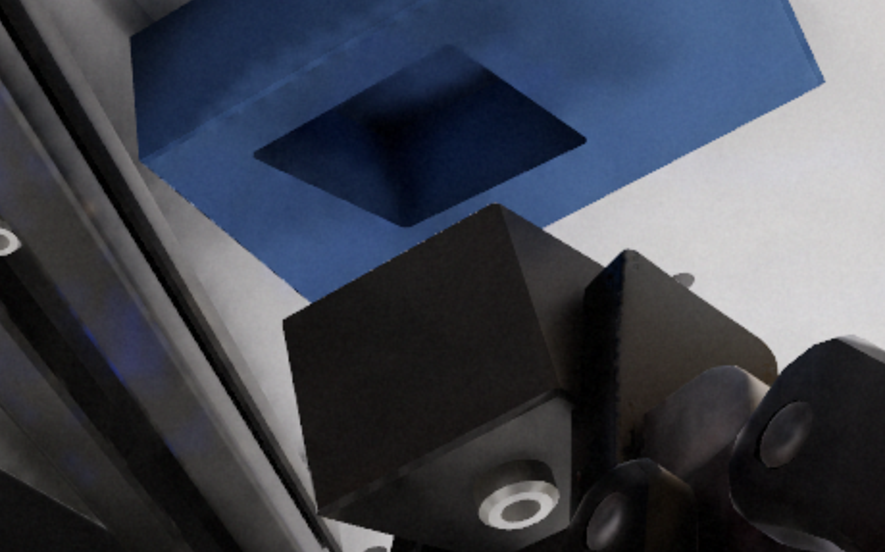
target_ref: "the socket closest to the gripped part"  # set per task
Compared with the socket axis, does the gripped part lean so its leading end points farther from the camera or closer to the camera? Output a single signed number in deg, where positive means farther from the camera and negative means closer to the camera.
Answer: 1.2

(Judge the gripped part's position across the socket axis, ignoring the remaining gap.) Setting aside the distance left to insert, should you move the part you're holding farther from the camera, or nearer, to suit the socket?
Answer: Farther

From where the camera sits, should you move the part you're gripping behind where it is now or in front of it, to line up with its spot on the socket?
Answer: Behind
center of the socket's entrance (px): [425, 147]
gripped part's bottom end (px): [465, 301]
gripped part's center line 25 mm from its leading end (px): [521, 491]
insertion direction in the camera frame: [-0.23, -0.78, 0.58]
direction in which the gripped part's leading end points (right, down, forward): [-0.26, -0.76, 0.60]
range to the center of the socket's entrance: 16.5 cm
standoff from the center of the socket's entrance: 24.6 mm
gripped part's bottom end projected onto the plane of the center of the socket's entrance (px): [425, 143]
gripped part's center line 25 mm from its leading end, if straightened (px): [514, 496]
